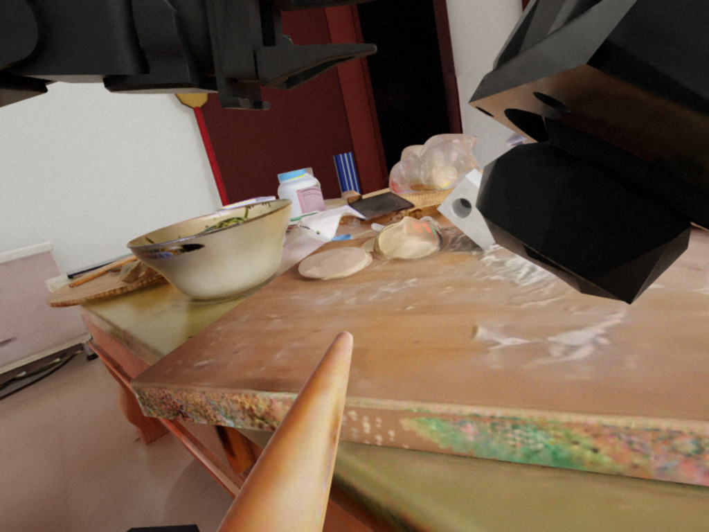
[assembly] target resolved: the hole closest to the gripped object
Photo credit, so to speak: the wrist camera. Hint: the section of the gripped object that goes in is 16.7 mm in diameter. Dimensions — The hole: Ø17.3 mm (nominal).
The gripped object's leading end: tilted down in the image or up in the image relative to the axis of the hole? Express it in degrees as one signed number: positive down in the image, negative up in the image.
-9
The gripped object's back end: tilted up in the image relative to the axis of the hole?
no
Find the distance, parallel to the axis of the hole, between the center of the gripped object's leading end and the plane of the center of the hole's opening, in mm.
Hard to tell from this far: about 191 to 225 mm. A closer look would help.
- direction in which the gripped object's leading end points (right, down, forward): [0.24, -0.52, 0.82]
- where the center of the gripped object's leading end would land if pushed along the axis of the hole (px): [461, 208]
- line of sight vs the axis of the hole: 17°
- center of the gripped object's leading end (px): [346, 334]
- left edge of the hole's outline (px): [450, 207]
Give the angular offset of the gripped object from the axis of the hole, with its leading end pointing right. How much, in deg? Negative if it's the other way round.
-12
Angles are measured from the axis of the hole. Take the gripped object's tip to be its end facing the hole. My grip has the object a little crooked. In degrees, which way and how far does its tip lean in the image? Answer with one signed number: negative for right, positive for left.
12°
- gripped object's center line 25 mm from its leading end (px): [326, 387]
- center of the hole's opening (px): [461, 208]
